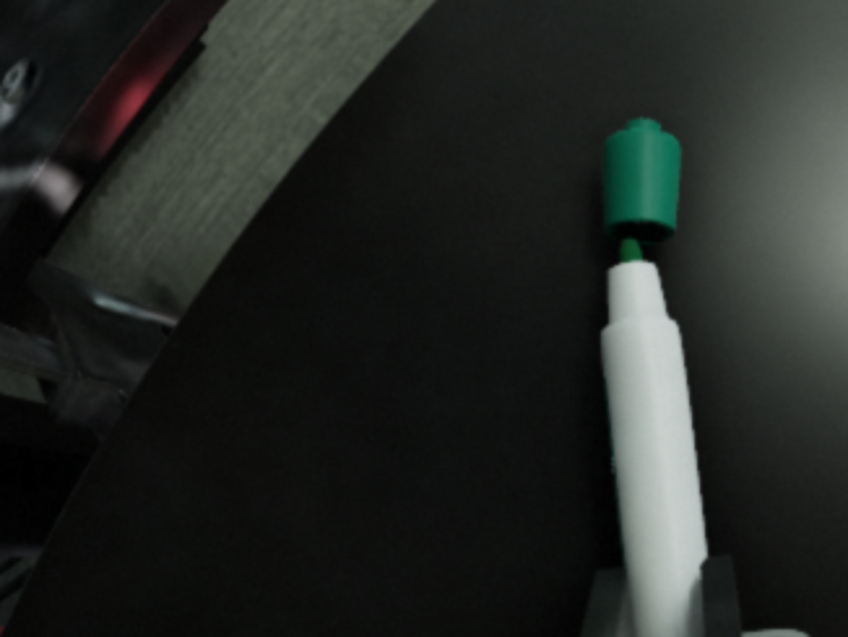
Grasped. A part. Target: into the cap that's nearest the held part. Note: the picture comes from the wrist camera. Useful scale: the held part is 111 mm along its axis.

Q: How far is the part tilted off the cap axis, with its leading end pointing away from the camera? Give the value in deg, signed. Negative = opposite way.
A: 2
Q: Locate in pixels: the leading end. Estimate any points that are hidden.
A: [628, 240]
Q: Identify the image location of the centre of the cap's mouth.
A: [639, 232]
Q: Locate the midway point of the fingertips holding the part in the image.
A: [670, 602]
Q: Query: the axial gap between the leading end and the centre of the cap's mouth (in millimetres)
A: 2.6
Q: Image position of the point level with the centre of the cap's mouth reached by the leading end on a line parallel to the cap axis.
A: [629, 230]
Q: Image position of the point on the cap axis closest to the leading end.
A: [638, 243]
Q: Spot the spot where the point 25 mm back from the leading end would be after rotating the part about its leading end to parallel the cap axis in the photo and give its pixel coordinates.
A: [622, 347]
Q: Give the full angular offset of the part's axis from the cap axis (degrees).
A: 9
